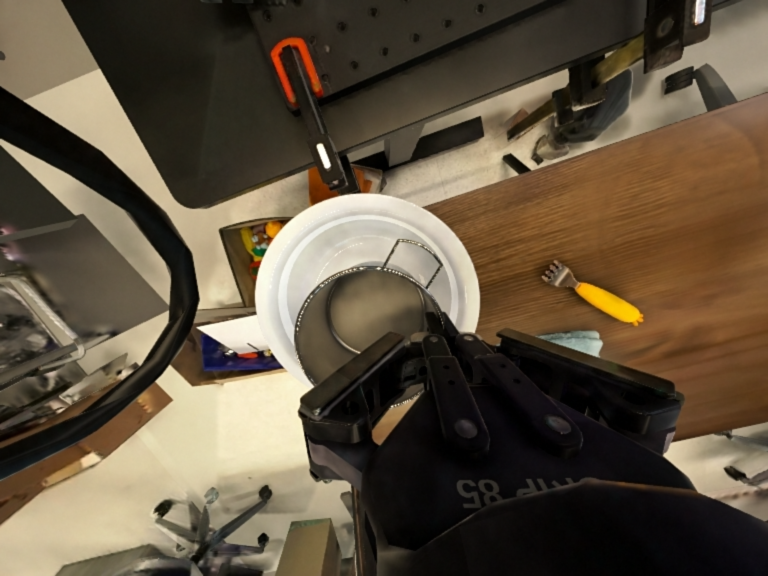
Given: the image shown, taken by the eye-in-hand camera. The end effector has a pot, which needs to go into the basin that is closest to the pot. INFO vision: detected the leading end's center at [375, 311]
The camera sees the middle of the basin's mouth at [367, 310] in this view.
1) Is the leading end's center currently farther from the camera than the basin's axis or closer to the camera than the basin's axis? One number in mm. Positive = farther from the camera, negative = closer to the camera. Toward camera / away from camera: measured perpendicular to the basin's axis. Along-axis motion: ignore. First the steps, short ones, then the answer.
Leading end at [375, 311], basin at [367, 310]
Gap along the axis ≈ 10.8 mm
Pushed straight in, it lands at [376, 307]
Its miss has a component of 4.6 px closer to the camera
Scale that way ≈ 0.99 px/mm
Offset = 4.6 / 0.99 = 4.6 mm
So: -4.6
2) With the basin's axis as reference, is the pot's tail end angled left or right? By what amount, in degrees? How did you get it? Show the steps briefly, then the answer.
Leading end at [375, 311]
50 mm back along its center line: [371, 333]
If it were straight, that would be at [373, 340]
The difference has a component of 2.3 px left
At about 1.45 px/mm, that's 2.3 / 1.45 = 1.6 mm
Its tail end leans asin(1.6 / 50) = 2° that way, so its leading end points right
So: 2° left
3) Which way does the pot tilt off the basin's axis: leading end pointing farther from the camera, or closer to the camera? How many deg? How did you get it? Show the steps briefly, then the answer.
If it were straight, the pot would be seen about 23° from end-on
It's seen about 17° from end-on
Its tail end leans 23 - 17 = 6° closer to the camera, so its leading end points farther from the camera
So: 6° farther
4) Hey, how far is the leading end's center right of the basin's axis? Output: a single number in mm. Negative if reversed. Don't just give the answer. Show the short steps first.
Leading end at [375, 311], basin at [367, 310]
Gap along the axis ≈ 10.8 mm
Pushed straight in, it lands at [376, 307]
Its miss has a component of 8.7 px right
Scale that way ≈ 1.07 px/mm
Offset = 8.7 / 1.07 = 8.1 mm
So: 8.1
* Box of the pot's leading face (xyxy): [325, 261, 426, 358]
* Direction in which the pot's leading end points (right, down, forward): [0.02, -0.20, 0.98]
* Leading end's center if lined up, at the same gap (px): [366, 315]
